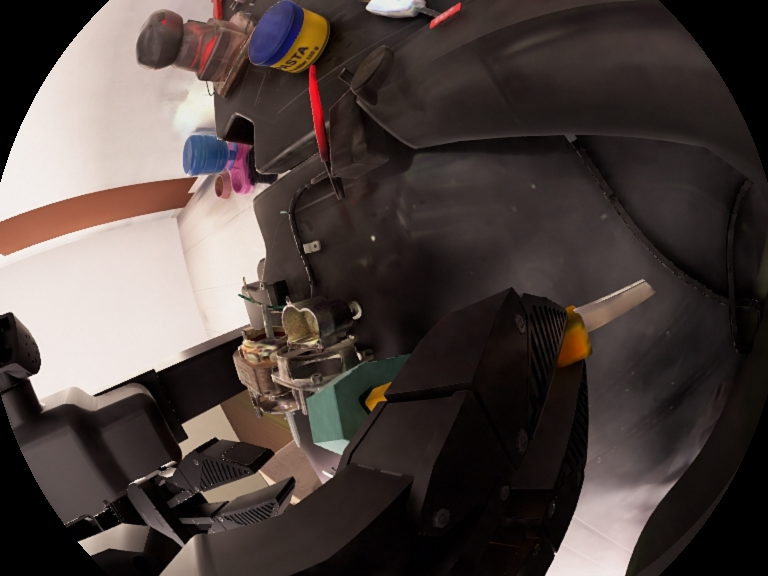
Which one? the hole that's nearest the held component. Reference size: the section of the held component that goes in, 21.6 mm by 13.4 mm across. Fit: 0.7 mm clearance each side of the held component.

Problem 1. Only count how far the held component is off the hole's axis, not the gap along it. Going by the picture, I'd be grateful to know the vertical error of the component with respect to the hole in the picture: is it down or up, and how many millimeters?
Down, 1.1 mm
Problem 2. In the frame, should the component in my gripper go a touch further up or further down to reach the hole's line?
up
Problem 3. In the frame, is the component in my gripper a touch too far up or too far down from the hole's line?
down
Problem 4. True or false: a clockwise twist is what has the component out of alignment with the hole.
False
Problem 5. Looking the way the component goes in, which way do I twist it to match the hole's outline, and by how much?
Clockwise, 8.4°
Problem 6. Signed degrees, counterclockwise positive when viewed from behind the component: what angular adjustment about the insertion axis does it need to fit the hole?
-8.4
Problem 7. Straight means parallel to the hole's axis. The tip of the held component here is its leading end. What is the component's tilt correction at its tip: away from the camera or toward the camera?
The tip needs 12.7° away from the camera.
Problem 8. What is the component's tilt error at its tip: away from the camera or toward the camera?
The tip is off by 12.7° toward the camera.
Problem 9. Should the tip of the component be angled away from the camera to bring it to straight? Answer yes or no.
yes
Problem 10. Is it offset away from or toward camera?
Toward
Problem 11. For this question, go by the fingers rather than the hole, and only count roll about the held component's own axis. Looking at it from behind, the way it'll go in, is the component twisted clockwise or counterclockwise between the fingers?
counterclockwise
